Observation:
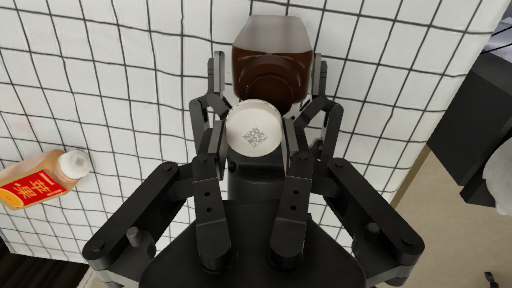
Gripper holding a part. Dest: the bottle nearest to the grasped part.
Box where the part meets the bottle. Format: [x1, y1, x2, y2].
[180, 60, 310, 190]
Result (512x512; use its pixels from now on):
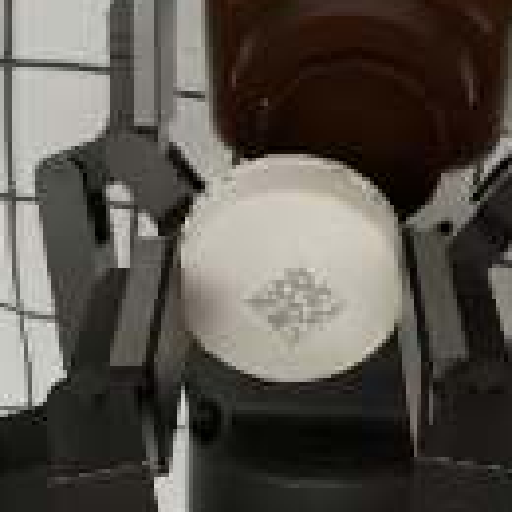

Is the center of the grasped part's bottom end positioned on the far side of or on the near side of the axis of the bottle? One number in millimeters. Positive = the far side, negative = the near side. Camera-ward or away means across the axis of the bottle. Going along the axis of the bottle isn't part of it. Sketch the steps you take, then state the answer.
Leading end at [291, 253], bottle at [351, 152]
Gap along the axis ≈ 5.4 mm
Pushed straight on, it lands at [294, 238]
Its miss has a component of 91.8 px to the far side
Scale that way ≈ 5.11 px/mm
Offset = 91.8 / 5.11 = 18.0 mm
Answer: +18.0

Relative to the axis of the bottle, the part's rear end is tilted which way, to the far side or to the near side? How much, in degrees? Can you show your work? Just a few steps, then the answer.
Leading end at [291, 253]
10 mm back along its center line: [291, 285]
If it were straight, that would be at [287, 284]
The difference has a component of 0.5 px to the far side
At about 5.04 px/mm, that's 0.5 / 5.04 = 0.1 mm
Its rear end leans asin(0.1 / 10) = 1° that way, so its leading end points to the near side
Answer: Far side, 1°
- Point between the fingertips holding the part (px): [291, 297]
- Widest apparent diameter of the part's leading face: 221 px
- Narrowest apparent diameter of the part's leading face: 189 px
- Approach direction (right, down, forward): [0.07, -0.57, 0.82]
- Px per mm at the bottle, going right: 5.9
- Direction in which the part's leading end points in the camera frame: [0.01, -0.58, 0.81]
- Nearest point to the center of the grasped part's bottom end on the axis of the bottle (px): [350, 166]
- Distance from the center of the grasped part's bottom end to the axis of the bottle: 19.8 mm
